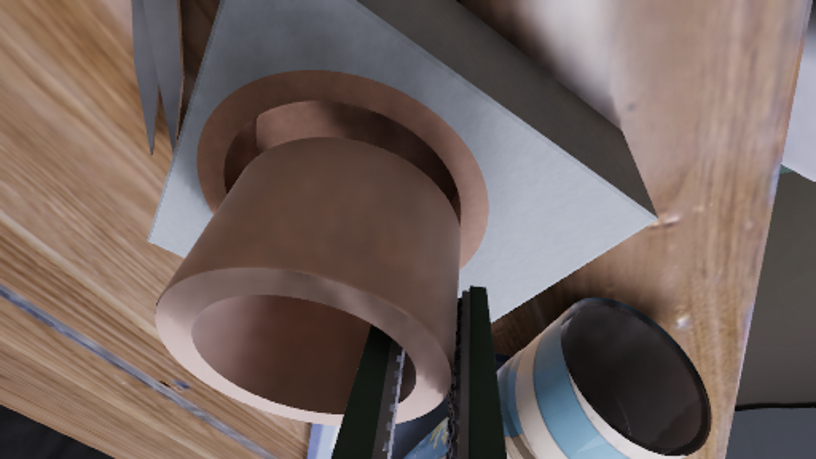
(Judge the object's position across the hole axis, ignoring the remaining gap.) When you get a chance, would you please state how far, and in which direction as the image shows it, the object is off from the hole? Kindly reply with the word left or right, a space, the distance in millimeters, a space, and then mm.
right 4.2 mm
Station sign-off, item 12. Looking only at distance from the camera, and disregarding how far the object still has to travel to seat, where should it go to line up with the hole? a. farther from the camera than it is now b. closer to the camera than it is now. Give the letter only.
b
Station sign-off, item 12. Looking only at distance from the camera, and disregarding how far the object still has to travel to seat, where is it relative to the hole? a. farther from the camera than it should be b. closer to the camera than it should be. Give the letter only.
a
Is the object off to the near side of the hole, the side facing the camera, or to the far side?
far
